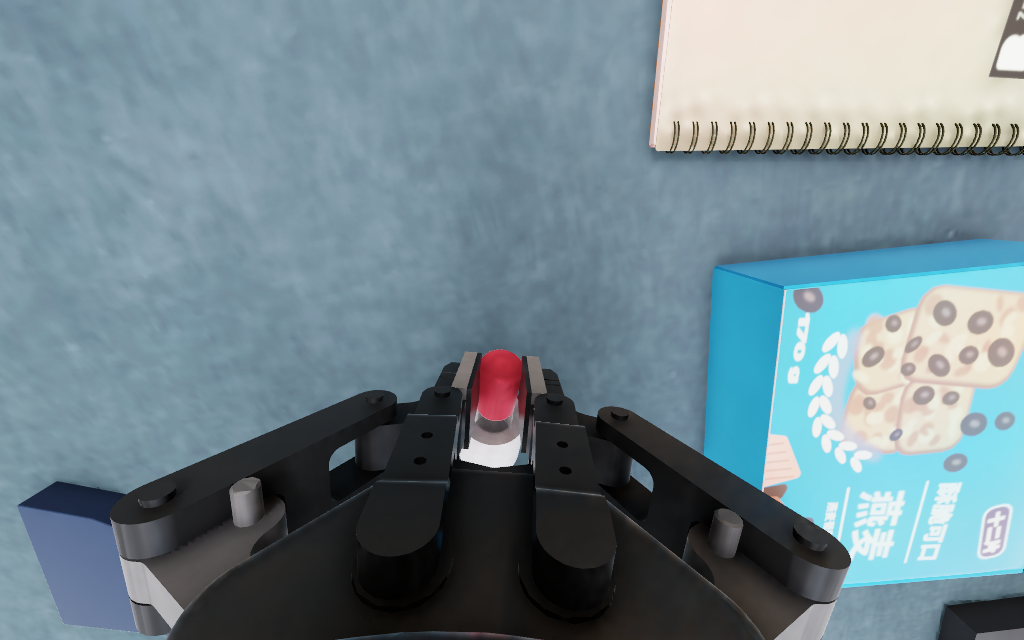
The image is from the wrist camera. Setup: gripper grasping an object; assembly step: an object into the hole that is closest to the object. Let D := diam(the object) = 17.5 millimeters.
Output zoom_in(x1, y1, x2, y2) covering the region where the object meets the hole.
zoom_in(450, 360, 560, 470)
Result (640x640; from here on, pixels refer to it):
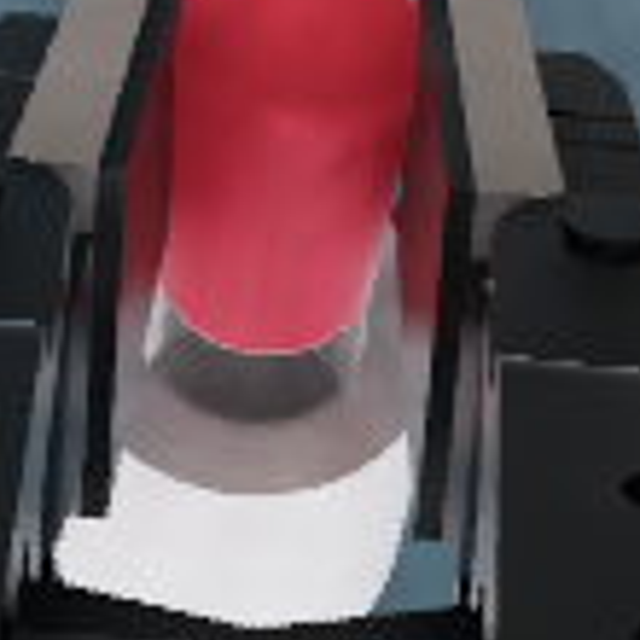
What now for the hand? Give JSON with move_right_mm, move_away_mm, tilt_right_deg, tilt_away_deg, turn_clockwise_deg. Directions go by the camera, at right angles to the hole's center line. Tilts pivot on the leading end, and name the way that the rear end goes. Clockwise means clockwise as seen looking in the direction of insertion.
{"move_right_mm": -0.3, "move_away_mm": 0.1, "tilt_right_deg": 0, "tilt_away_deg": 0, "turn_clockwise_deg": 0}
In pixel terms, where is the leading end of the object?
[264, 263]
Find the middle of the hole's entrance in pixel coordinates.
[252, 321]
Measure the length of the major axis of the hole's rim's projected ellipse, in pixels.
229
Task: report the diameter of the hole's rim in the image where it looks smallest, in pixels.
196
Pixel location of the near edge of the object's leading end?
[250, 362]
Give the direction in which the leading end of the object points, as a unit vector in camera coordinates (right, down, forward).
[-0.12, 0.73, 0.68]
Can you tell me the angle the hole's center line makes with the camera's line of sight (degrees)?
33
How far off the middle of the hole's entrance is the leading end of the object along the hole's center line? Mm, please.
8.3 mm
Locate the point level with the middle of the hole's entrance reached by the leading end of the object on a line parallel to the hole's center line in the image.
[256, 322]
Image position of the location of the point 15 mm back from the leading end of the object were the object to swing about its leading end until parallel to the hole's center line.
[281, 146]
